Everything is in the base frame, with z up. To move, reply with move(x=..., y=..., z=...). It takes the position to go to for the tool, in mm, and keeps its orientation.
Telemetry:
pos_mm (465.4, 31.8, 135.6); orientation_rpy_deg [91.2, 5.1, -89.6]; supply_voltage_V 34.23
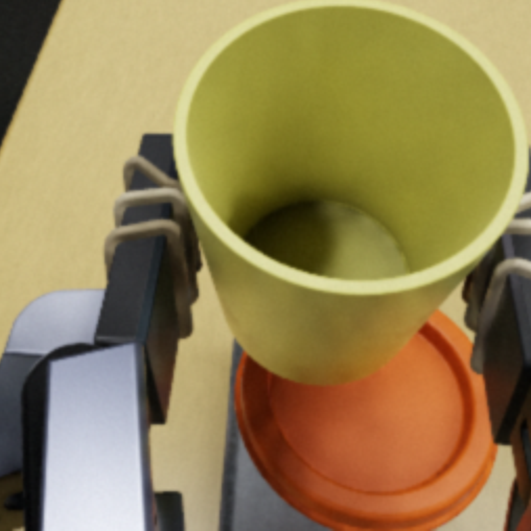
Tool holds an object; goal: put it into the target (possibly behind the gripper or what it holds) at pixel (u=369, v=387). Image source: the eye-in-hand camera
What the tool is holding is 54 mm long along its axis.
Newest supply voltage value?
34.23 V
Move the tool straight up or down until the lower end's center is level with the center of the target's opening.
move(x=465.4, y=31.8, z=115.1)
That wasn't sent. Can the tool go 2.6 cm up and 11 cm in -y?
move(x=465.4, y=-78.2, z=161.6)
